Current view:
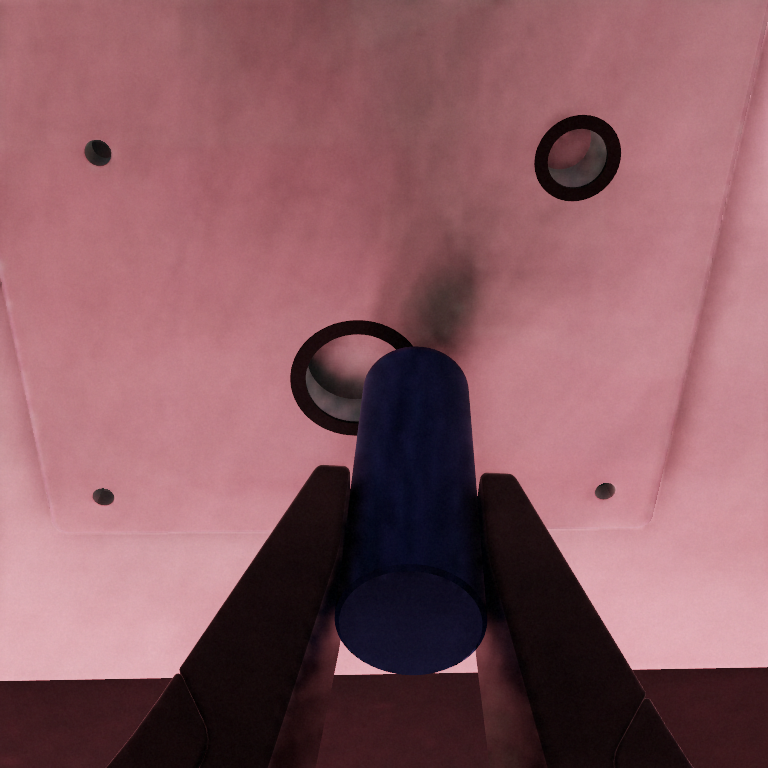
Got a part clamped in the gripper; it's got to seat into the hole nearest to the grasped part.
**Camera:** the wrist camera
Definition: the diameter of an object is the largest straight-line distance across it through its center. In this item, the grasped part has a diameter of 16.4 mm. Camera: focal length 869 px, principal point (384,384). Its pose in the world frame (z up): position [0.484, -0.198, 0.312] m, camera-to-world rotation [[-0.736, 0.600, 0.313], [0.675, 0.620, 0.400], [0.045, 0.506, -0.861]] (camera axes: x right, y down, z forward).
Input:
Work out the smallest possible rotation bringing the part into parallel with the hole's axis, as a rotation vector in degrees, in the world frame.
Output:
[-4, -4, 0]
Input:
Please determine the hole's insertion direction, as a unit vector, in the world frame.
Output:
[0.00, 0.00, -1.00]
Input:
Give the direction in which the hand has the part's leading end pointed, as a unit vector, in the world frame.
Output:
[-0.06, 0.06, -1.00]
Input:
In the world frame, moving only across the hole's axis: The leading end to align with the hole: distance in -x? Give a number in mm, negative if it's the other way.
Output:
-8.8
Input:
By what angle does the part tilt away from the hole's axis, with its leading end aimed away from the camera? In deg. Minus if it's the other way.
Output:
0.5
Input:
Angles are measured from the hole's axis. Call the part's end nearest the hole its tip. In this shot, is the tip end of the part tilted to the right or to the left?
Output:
It's tilted to the right.
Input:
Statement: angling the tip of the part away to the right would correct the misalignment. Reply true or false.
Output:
false
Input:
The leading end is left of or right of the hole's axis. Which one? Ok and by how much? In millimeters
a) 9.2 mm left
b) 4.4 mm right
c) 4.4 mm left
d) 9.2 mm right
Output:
d
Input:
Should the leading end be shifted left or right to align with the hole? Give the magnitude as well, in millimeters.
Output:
left, 9.2 mm
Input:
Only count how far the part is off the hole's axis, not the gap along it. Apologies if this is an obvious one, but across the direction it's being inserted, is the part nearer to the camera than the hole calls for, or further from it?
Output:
nearer
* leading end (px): (415,391)
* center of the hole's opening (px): (357,380)
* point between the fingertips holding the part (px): (403,495)
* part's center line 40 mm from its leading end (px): (411,568)
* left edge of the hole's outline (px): (305,385)
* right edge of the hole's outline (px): (409,375)
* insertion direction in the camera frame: [-0.05, -0.51, 0.86]
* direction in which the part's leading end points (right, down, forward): [0.04, -0.50, 0.86]
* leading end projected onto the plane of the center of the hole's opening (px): (411,362)
